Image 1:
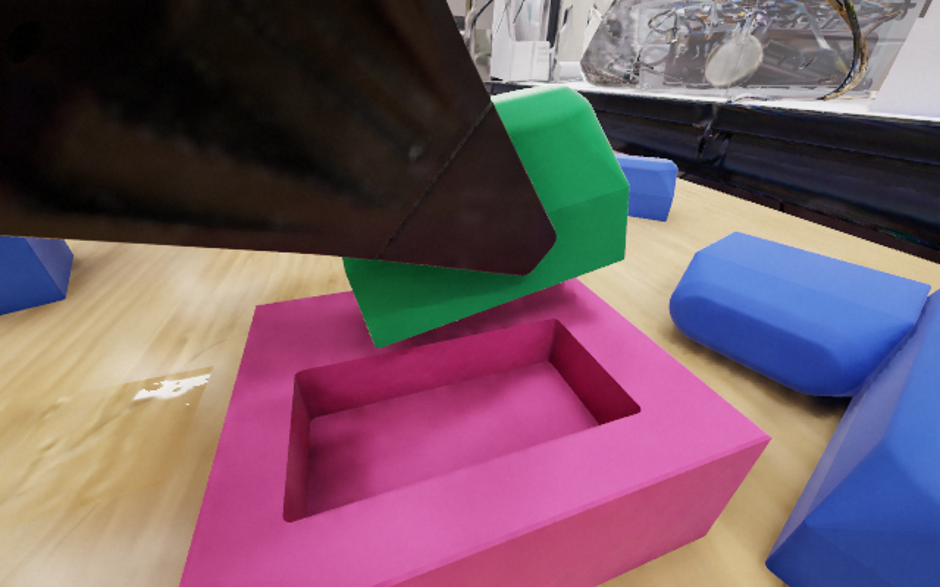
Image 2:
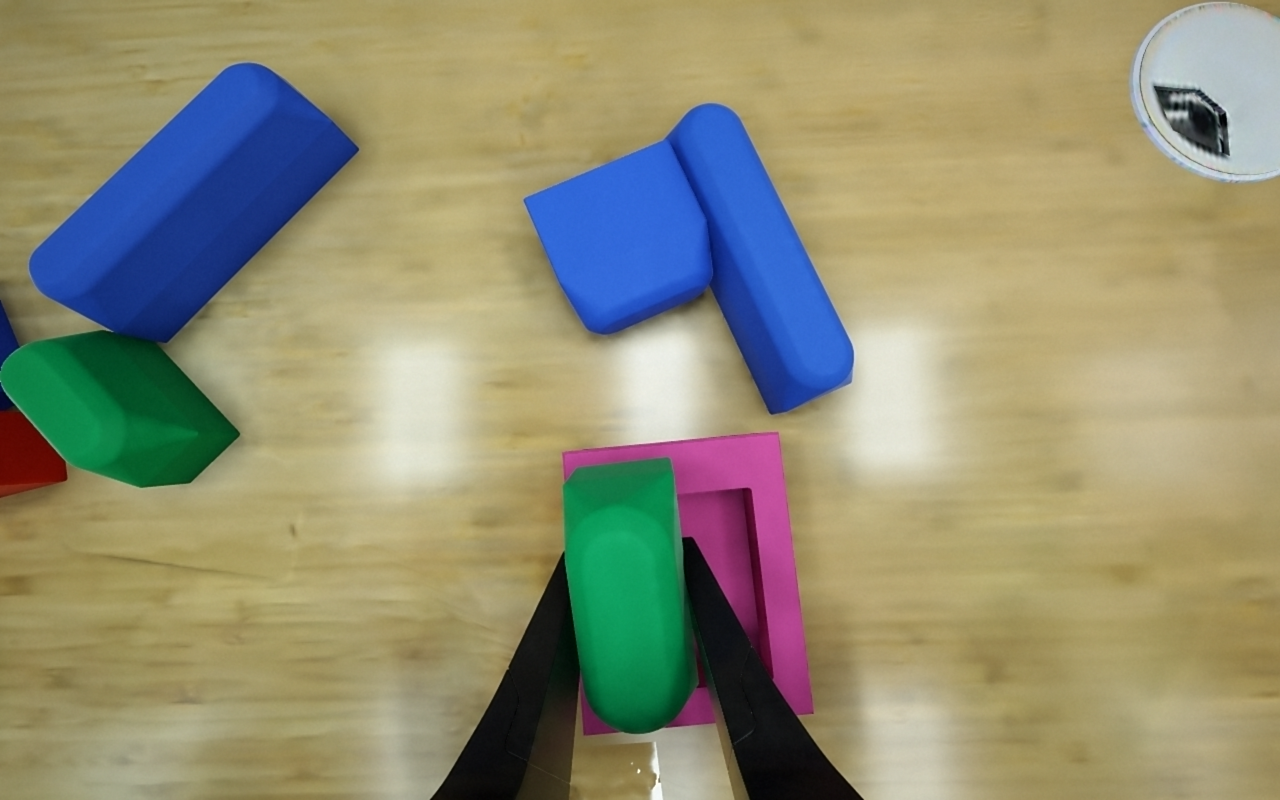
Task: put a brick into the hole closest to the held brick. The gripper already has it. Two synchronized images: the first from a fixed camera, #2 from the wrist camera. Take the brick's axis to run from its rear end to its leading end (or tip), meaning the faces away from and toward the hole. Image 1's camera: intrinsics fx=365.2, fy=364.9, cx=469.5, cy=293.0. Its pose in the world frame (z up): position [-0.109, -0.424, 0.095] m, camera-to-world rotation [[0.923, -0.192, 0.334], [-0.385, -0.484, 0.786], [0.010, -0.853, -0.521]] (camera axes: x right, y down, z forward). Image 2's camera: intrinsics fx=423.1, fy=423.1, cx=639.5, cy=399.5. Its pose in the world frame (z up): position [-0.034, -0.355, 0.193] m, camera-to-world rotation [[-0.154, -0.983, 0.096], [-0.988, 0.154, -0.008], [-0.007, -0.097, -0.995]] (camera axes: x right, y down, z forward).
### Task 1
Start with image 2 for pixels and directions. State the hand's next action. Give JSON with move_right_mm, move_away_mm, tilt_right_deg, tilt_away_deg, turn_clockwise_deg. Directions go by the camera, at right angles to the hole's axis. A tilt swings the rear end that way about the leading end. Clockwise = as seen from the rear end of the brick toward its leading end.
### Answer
{"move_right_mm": 24.2, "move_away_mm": 19.7, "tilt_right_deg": 4, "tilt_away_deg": -10, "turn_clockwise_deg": 1}
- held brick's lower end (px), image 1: (485, 273)
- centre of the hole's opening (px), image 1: (460, 390)
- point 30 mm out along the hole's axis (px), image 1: (459, 263)
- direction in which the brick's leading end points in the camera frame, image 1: [0.17, 0.83, 0.53]
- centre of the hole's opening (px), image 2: (714, 586)
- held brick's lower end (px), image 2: (634, 556)
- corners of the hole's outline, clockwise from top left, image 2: (657, 495), (751, 487), (774, 680), (676, 690)
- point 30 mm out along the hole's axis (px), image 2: (732, 622)
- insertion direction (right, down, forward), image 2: [0.01, 0.10, 1.00]
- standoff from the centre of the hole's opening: 11.8 mm
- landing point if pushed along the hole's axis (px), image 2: (635, 547)
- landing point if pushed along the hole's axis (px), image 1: (484, 310)
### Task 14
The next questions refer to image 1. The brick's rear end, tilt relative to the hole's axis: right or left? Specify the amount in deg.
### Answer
10° left
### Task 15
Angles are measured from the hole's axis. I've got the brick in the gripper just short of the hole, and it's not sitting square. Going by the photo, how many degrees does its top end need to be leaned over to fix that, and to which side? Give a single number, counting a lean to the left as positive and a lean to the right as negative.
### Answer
-10°
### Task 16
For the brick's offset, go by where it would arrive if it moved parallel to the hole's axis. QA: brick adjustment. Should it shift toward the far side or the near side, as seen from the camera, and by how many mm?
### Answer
Near side, 30.7 mm
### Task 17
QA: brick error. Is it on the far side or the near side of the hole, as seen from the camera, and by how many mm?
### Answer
Far side, 30.7 mm
